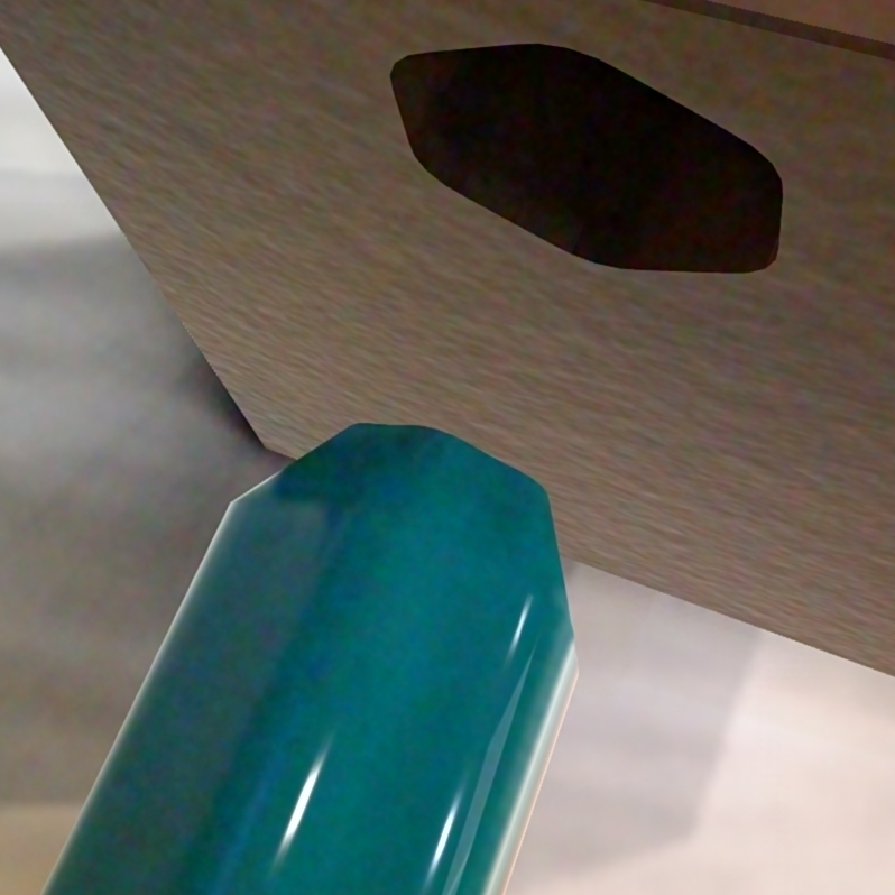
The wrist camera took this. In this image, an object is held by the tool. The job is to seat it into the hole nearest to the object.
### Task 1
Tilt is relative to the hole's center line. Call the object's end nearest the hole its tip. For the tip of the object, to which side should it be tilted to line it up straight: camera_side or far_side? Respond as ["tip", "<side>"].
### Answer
["tip", "camera_side"]
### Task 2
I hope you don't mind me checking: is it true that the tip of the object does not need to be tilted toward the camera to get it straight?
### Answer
No
